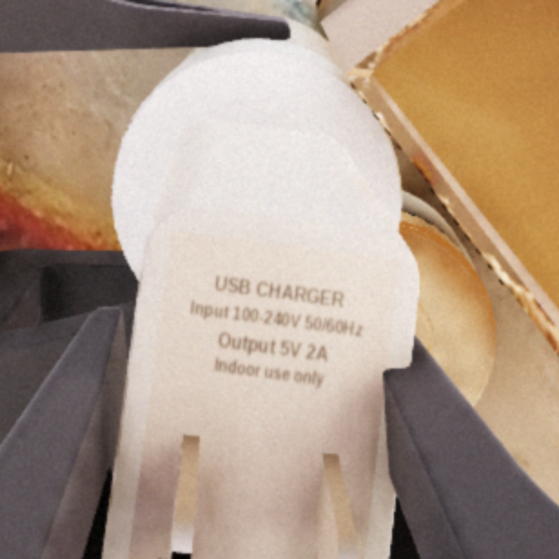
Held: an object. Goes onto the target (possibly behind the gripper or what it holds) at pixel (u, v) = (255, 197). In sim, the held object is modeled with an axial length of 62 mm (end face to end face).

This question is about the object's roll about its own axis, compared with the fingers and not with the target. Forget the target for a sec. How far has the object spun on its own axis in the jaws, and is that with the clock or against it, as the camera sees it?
9.4 degrees with the clock
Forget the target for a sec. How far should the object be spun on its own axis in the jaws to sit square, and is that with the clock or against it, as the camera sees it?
9.4 degrees against the clock
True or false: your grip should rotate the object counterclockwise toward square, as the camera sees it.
True
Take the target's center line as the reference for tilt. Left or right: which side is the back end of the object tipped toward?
Right
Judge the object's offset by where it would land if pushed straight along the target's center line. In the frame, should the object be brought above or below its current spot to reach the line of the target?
Above
